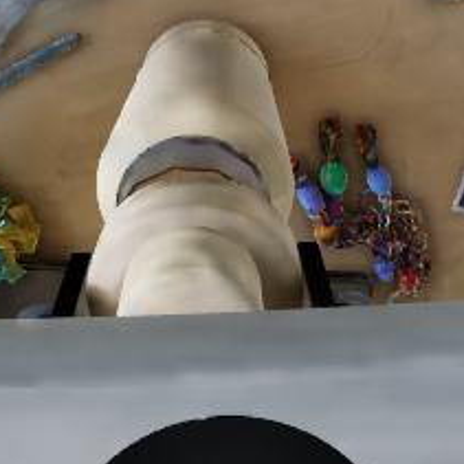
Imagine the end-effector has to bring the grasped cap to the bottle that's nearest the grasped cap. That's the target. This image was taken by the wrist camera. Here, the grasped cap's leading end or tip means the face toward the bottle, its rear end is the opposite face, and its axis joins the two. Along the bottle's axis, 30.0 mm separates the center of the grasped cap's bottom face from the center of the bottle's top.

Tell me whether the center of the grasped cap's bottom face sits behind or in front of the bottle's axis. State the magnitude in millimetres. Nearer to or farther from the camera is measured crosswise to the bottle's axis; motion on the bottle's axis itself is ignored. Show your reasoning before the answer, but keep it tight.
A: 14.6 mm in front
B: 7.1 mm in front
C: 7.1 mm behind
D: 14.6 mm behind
Leading end at (196, 266), bottle at (190, 239)
Gap along the axis ≈ 30.0 mm
Pushed straight on, it lands at (199, 224)
Its miss has a component of 15.7 px toward the viewer
Scale that way ≈ 2.2 px/mm
Offset = 15.7 / 2.2 = 7.1 mm
Answer: B
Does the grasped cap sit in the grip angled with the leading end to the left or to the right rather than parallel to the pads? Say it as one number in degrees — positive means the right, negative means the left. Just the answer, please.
1
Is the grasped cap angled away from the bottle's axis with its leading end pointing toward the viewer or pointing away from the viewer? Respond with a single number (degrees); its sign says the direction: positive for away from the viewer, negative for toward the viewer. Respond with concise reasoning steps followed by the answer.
If it were straight, the grasped cap would be seen about 34° from end-on
It's seen about 33° from end-on
Its rear end leans 34 - 33 = 1° toward the viewer, so its leading end points away from the viewer
Answer: 1
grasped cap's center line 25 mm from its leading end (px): (194, 310)
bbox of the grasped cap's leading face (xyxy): [97, 174, 297, 344]
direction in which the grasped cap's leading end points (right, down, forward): [0.04, -0.54, 0.84]
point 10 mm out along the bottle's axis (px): (189, 252)
